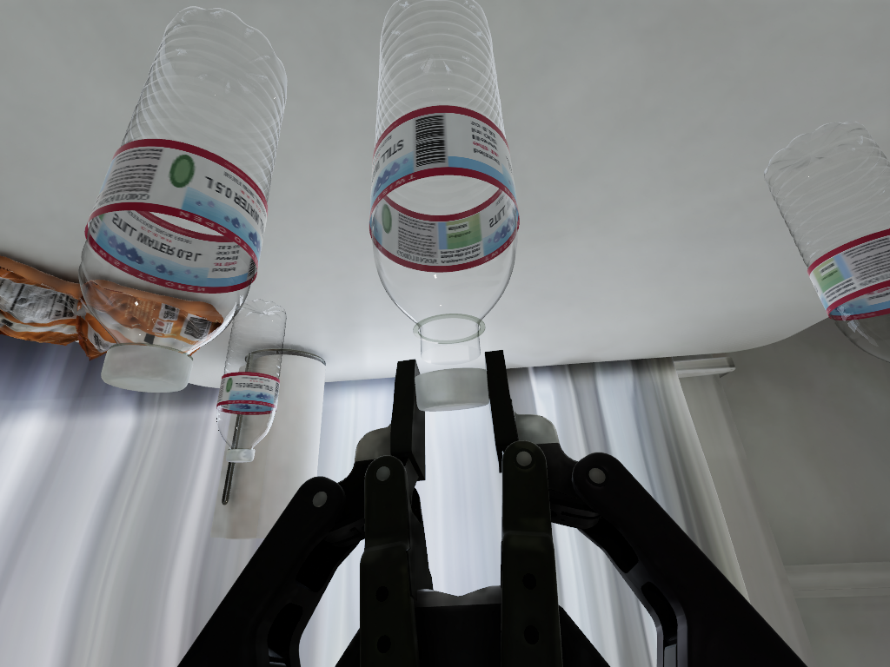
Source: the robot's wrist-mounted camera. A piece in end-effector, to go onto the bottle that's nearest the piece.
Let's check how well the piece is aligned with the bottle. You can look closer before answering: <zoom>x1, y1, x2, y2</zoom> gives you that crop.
<zoom>400, 340, 510, 450</zoom>
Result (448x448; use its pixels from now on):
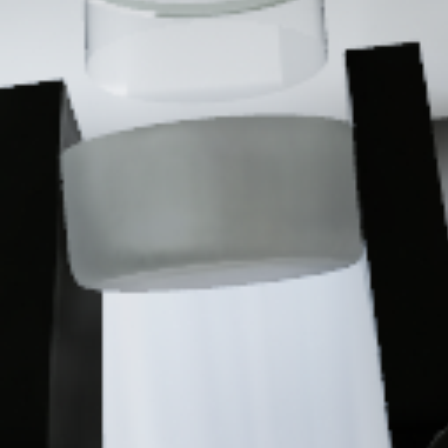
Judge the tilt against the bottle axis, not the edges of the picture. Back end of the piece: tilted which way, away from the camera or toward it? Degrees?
Away from the camera, 6°
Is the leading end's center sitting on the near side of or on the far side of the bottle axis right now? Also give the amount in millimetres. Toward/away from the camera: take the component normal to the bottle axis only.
2.2 mm to the far side
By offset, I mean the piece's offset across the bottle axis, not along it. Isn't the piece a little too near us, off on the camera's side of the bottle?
No
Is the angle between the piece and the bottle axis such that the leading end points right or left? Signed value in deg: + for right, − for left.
-2
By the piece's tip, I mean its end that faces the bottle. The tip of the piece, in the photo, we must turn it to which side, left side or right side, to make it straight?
right
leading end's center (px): [210, 146]
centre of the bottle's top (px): [206, 65]
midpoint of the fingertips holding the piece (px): [212, 125]
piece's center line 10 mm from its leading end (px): [220, 256]
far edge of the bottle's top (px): [209, 103]
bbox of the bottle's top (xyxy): [86, 21, 328, 103]
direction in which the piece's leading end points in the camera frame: [-0.09, -0.95, 0.28]
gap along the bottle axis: 7.1 mm
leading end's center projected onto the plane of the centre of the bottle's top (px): [205, 73]
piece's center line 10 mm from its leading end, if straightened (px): [216, 254]
